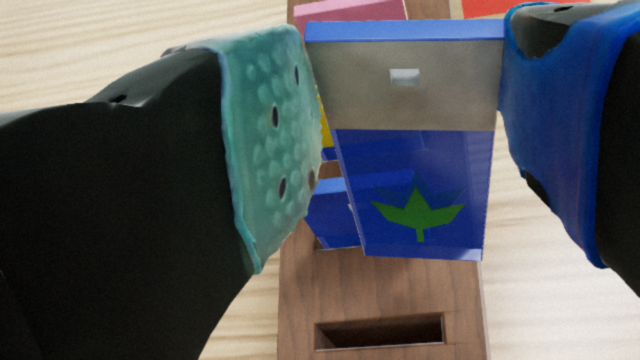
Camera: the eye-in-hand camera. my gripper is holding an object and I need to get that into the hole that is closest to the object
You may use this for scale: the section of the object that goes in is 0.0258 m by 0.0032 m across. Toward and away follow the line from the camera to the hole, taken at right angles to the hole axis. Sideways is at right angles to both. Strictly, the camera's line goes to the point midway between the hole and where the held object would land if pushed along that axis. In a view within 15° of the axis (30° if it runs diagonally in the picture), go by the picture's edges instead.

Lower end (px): [422, 252]
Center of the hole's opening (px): [377, 332]
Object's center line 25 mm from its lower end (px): [418, 202]
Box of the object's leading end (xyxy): [364, 243, 482, 261]
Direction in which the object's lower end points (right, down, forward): [0.16, 0.47, 0.87]
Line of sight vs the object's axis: 22 degrees
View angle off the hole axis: 18 degrees
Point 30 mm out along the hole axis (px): [347, 288]
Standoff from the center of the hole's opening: 4.1 mm
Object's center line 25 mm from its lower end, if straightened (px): [406, 205]
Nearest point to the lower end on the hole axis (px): [373, 327]

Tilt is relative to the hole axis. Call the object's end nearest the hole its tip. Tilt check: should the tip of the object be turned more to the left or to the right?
right

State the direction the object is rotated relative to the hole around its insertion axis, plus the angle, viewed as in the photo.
clockwise, 6°

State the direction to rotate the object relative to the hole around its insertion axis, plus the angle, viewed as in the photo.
counterclockwise, 6°

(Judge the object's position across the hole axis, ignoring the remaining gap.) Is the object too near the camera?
No

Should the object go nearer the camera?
Yes

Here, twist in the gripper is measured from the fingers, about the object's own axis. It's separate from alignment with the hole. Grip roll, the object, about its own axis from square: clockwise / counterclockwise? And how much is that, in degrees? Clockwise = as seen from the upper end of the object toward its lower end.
7 degrees clockwise
